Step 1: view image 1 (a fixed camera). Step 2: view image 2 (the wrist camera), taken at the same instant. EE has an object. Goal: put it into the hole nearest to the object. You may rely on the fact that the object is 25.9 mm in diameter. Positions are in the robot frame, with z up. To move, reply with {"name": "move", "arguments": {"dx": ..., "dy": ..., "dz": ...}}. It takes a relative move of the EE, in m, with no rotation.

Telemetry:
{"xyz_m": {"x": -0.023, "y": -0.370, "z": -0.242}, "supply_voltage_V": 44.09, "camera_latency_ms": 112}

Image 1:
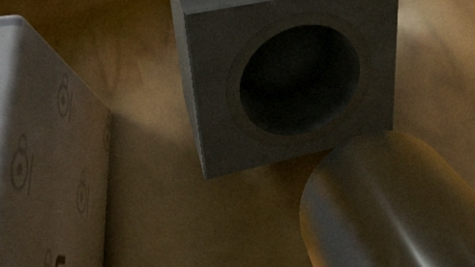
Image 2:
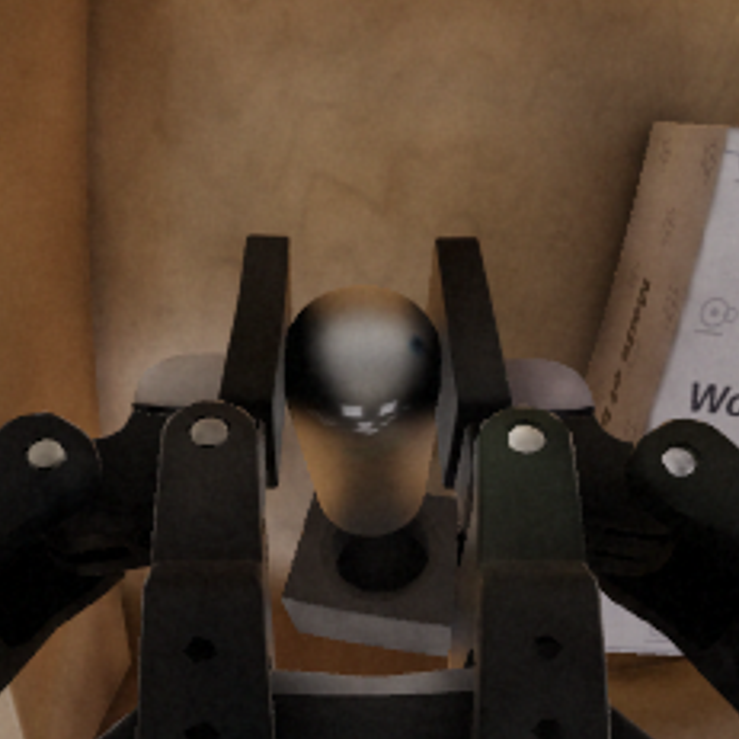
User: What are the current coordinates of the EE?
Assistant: {"x": -0.023, "y": -0.370, "z": -0.242}
